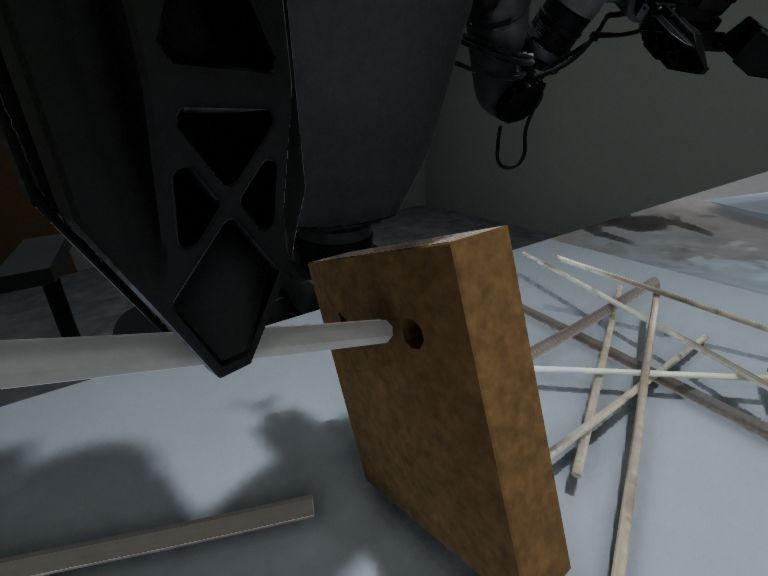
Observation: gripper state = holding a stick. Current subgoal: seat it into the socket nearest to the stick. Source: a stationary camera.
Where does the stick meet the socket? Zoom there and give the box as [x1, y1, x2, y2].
[260, 220, 450, 410]
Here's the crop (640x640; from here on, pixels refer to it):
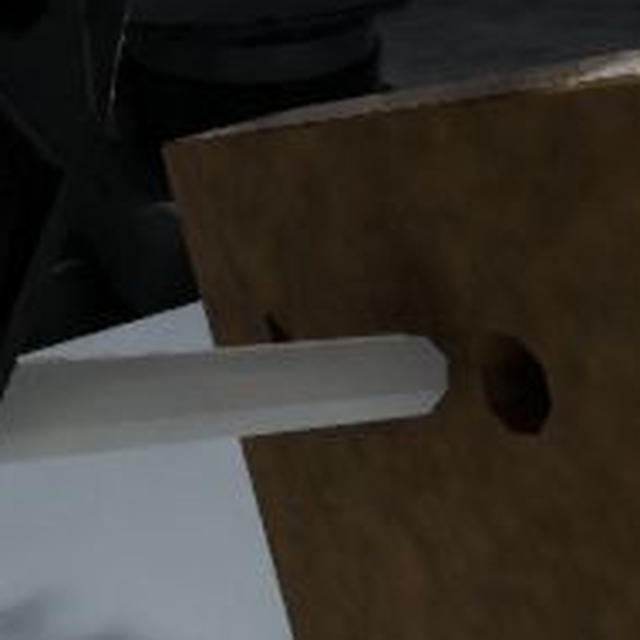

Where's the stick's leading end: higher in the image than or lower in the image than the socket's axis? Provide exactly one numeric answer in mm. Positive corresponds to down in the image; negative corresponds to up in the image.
-3.6

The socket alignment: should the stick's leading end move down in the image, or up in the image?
down

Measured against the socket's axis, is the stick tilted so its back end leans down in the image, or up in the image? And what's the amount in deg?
11.0 degrees up

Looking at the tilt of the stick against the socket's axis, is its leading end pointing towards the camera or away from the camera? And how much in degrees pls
22.7 degrees away

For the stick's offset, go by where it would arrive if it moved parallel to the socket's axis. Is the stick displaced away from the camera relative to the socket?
Yes

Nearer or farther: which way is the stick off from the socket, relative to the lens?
Farther
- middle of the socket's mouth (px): (513, 385)
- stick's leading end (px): (413, 375)
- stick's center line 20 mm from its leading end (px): (220, 391)
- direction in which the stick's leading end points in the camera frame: [0.63, 0.04, 0.77]
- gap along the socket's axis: 1.9 mm
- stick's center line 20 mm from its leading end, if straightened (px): (183, 472)
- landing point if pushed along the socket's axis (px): (433, 367)
